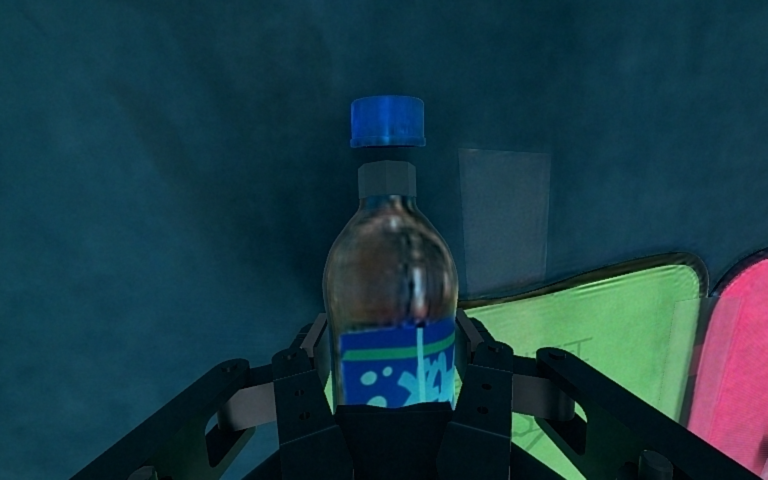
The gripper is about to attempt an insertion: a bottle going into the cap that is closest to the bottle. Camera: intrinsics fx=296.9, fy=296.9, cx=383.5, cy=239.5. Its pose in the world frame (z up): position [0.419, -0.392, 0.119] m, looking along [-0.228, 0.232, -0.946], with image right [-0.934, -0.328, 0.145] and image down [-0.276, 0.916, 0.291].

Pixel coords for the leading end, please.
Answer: [386, 167]
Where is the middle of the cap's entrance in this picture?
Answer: [387, 146]
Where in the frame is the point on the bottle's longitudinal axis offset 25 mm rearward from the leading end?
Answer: [388, 223]
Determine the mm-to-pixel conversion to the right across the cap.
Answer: 2.4
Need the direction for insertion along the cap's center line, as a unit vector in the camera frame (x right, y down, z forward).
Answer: [-0.02, -0.96, -0.26]
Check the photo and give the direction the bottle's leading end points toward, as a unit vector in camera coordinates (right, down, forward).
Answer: [-0.03, -1.00, 0.00]
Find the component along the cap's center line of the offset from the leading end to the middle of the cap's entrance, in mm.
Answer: 9
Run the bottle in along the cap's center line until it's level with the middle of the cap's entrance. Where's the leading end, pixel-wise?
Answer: [386, 147]
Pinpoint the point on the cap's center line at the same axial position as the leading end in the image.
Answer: [388, 168]
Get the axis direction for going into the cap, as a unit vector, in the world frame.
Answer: [0.35, -0.94, -0.03]
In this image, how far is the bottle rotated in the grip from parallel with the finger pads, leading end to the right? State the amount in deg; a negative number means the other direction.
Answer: 1
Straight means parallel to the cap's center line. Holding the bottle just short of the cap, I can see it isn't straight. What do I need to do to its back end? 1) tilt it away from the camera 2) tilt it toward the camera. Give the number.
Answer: 1
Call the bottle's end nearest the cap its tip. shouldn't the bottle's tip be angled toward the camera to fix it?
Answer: yes
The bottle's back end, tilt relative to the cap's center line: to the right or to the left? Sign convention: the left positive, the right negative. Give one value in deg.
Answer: -1
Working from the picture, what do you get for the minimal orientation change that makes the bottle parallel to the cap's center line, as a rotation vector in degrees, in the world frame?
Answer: [-14, -5, 1]
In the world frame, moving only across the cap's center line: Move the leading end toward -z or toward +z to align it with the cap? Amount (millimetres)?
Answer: Can't tell exactly from this view: somewhere between 2 mm +z and 14 mm +z. A closer look or another angle would help.
